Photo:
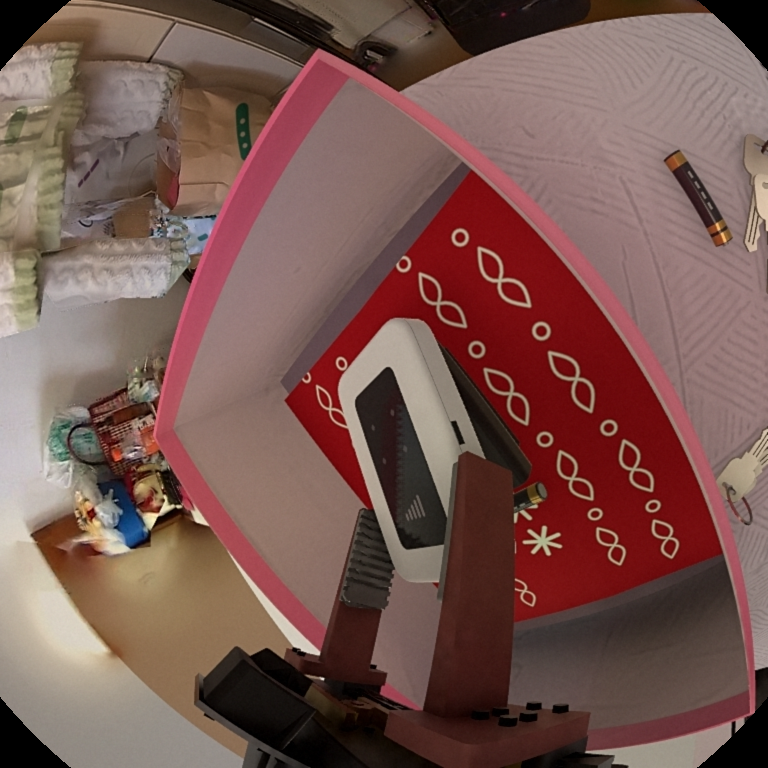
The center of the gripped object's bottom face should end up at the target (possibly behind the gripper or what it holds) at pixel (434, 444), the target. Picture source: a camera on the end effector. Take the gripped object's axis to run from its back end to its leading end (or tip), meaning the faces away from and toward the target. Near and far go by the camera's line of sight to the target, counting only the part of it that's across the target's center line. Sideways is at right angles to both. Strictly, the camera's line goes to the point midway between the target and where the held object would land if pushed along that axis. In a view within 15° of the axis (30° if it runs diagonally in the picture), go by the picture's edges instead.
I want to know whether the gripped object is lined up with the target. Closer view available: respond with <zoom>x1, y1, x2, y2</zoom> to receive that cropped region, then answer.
<zoom>230, 190, 610, 570</zoom>
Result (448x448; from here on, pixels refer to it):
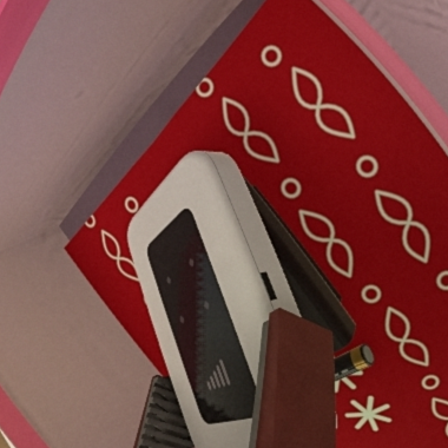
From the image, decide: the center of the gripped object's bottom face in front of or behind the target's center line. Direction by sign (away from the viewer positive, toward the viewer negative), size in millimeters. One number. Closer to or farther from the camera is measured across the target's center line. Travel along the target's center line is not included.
-11.9
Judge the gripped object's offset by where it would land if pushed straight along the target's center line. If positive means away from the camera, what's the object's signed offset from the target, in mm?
-11.9 mm
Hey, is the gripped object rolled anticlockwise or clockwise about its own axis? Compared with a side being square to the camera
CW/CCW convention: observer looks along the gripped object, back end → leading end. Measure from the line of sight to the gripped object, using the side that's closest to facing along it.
Anticlockwise
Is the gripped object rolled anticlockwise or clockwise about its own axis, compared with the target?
Clockwise
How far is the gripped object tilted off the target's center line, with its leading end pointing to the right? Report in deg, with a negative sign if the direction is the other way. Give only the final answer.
25.7
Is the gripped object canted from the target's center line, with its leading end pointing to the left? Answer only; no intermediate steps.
No
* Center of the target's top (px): (240, 299)
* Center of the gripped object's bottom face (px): (230, 312)
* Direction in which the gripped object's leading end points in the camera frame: [0.81, -0.07, 0.58]
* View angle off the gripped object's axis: 49.8 degrees
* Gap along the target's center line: 25.7 mm
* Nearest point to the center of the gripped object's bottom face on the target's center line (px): (212, 332)
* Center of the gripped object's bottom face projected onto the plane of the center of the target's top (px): (258, 281)
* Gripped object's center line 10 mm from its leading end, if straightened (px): (217, 327)
